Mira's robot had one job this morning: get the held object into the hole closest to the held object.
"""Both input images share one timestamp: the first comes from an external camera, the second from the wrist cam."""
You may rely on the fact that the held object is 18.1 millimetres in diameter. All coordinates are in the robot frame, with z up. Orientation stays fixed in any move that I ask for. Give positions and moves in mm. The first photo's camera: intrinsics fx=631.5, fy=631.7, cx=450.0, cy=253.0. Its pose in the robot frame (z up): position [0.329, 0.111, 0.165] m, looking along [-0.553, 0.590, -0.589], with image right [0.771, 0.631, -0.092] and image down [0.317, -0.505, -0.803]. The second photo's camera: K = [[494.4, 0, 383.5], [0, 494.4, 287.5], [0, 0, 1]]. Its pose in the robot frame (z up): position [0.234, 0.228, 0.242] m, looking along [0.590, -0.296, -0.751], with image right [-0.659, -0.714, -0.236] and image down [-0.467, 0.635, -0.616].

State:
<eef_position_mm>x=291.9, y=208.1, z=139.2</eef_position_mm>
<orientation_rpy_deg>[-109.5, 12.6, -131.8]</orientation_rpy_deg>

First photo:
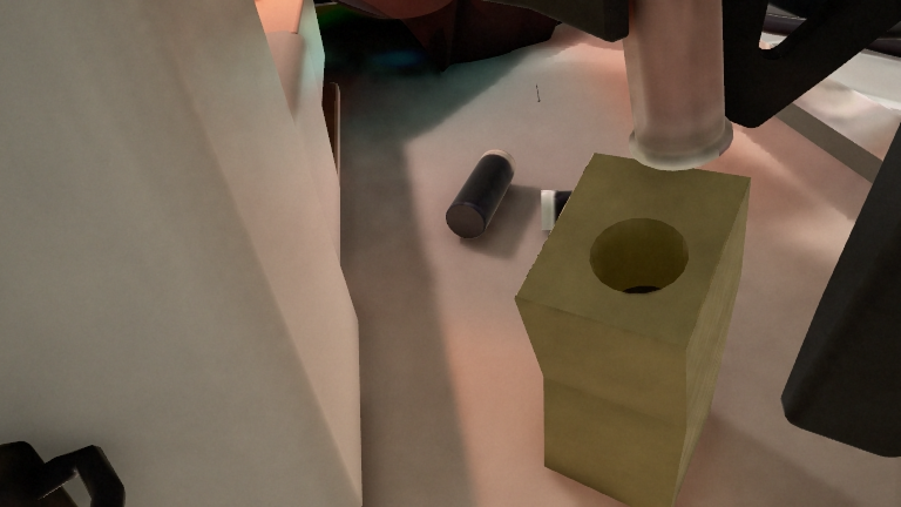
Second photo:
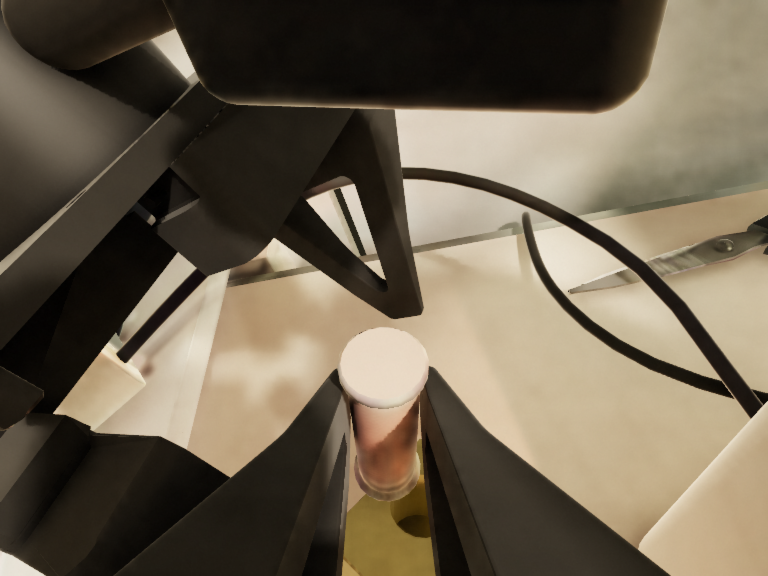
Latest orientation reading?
[-109.5, 12.6, -131.8]

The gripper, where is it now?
x=291.9, y=208.1, z=139.2

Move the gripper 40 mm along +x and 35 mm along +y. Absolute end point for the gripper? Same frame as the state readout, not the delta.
x=331.9, y=243.1, z=139.2

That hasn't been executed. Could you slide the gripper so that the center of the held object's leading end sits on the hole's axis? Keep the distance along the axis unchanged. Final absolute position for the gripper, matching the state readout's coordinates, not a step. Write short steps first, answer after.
Now at x=291.9, y=208.1, z=139.2
Move by x=-5.2, y=-9.6, z=-3.1
x: 291.9 - 5.2 = 286.7
y: 208.1 - 9.6 = 198.5
z: 139.2 - 3.1 = 136.1
Answer: x=286.7, y=198.5, z=136.1
